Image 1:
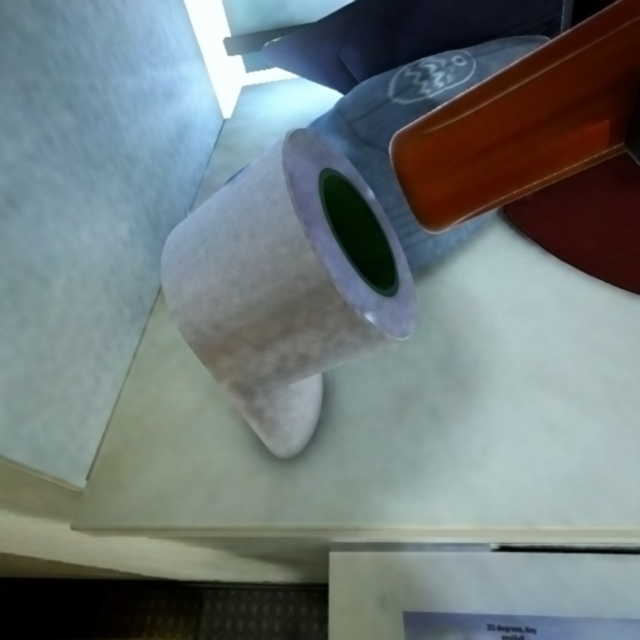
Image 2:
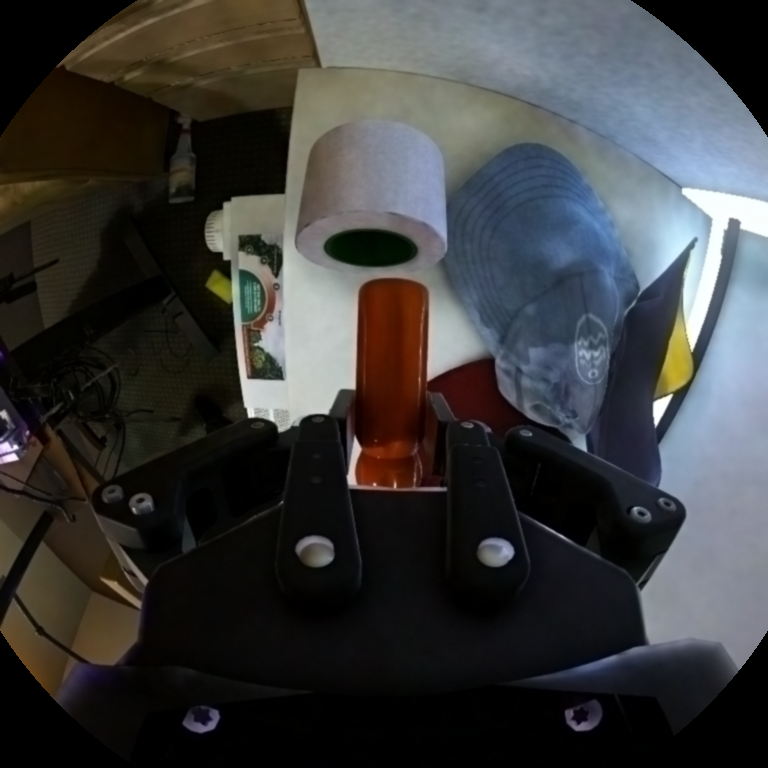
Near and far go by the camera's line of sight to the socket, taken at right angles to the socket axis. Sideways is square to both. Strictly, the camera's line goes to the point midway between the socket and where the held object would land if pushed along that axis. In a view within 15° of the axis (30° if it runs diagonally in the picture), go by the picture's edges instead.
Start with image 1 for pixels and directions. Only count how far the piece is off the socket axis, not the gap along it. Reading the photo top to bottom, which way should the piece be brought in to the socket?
Toward the bottom

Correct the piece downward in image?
Yes

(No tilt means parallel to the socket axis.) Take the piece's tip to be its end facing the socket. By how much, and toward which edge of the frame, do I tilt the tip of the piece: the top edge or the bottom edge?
4° toward the bottom edge

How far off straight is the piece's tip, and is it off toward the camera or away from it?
4°, toward the camera

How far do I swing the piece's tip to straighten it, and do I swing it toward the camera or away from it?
4°, away from the camera

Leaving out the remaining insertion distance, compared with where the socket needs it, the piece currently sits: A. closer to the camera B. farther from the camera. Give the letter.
B
